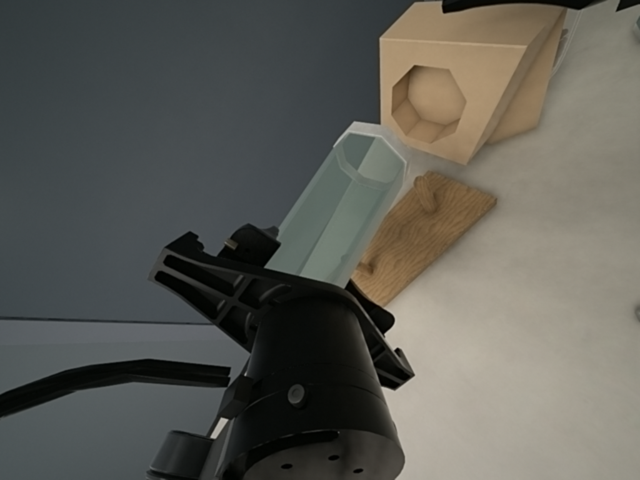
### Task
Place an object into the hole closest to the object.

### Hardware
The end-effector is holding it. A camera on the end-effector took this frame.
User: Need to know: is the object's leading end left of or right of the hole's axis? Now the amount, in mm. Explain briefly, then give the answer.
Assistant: Leading end at (373, 157), hole at (423, 109)
Gap along the axis ≈ 80.6 mm
Pushed straight in, it lands at (418, 106)
Its miss has a component of 5.2 px left
Scale that way ≈ 0.91 px/mm
Offset = 5.2 / 0.91 = 5.7 mm
Answer: left, 5.7 mm
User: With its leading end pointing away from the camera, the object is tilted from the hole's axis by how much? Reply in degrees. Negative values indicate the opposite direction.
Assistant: 5
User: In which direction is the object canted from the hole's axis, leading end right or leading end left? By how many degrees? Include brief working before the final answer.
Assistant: Leading end at (373, 157)
50 mm back along its center line: (350, 194)
If it were straight, that would be at (342, 190)
The difference has a component of 7.6 px right
At about 0.98 px/mm, that's 7.6 / 0.98 = 7.8 mm
Its tail end leans asin(7.8 / 50) = 9° that way, so its leading end points left
Answer: left, 9 deg
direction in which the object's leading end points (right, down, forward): [0.52, -0.83, 0.18]
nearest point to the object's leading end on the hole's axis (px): (377, 160)
